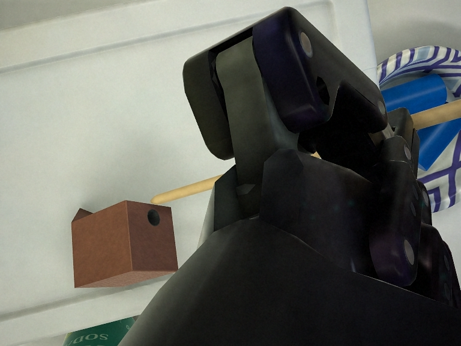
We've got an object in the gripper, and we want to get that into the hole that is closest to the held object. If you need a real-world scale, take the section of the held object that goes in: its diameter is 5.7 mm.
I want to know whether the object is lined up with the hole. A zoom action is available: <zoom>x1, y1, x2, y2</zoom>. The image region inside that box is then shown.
<zoom>110, 170, 210, 270</zoom>
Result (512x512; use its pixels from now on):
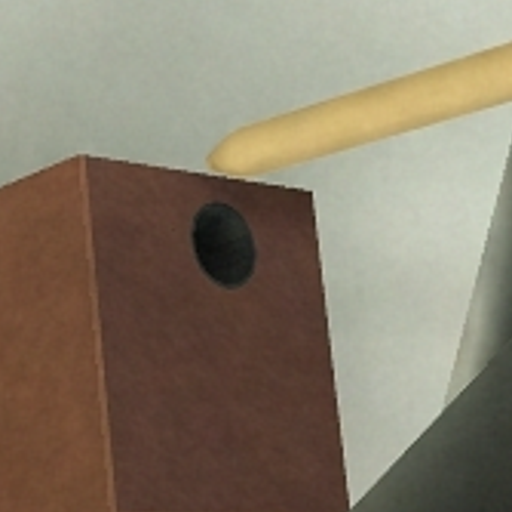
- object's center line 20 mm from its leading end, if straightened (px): (345, 109)
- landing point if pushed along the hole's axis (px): (176, 177)
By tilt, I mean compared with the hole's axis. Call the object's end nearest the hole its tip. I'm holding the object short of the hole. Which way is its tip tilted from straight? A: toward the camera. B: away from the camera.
B
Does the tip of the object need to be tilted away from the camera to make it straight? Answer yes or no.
no
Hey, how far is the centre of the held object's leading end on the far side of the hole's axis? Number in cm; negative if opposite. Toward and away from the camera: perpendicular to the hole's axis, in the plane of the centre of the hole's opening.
-0.3
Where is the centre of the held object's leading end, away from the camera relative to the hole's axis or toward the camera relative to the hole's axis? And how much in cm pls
toward, 0.3 cm
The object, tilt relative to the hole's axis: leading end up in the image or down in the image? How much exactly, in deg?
up, 4°
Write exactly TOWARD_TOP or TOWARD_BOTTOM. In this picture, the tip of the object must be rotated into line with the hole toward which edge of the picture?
TOWARD_BOTTOM
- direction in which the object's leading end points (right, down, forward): [-0.77, 0.24, 0.60]
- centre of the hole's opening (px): (224, 245)
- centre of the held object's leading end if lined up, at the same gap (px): (260, 231)
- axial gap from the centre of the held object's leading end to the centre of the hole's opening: 0.6 cm
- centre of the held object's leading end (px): (212, 162)
